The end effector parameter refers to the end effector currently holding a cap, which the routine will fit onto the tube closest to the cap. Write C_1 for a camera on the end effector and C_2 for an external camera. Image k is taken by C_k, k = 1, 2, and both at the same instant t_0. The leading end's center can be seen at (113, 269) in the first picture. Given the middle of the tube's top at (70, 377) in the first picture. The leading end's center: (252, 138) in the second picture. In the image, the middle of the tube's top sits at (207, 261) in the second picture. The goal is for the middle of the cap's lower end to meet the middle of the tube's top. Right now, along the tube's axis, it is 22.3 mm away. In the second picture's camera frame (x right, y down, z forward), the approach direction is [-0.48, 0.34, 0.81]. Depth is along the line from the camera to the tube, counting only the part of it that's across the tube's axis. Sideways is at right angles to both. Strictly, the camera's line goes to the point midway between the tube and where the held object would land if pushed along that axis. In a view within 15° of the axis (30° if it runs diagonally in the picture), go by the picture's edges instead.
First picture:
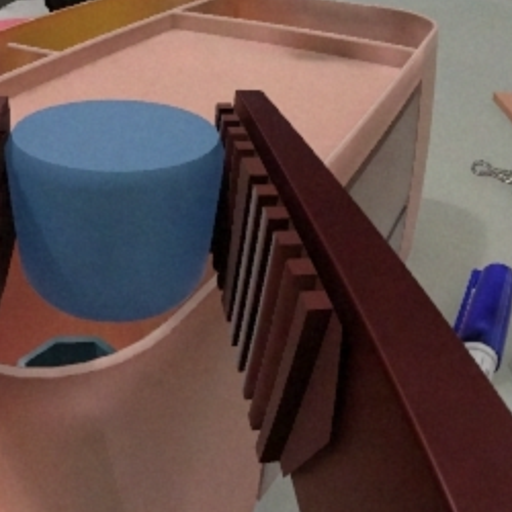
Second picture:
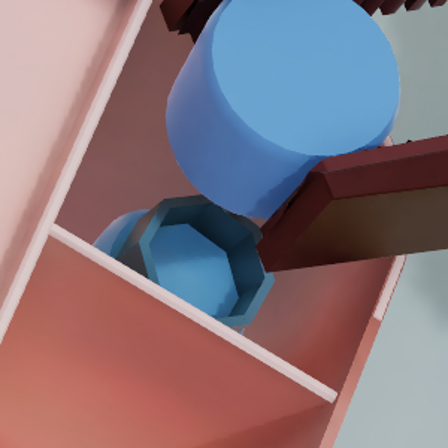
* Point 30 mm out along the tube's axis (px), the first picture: (36, 234)

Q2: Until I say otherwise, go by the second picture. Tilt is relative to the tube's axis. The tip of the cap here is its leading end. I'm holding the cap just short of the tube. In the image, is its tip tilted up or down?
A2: Down

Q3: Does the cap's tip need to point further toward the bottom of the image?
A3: No

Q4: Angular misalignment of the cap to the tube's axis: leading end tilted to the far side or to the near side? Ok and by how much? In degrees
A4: Far side, 2 deg

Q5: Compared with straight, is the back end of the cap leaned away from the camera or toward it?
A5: Toward the camera
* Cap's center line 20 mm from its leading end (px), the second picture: (303, 70)
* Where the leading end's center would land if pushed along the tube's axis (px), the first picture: (128, 370)

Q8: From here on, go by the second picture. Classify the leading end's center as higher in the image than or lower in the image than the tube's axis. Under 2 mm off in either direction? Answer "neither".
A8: Higher

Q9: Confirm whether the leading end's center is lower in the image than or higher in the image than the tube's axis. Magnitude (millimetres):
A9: Higher, 9.2 mm
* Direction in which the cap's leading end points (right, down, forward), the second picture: [-0.37, 0.43, 0.82]
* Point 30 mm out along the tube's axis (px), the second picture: (306, 184)
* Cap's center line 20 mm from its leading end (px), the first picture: (115, 136)
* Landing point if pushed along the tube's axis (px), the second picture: (181, 196)
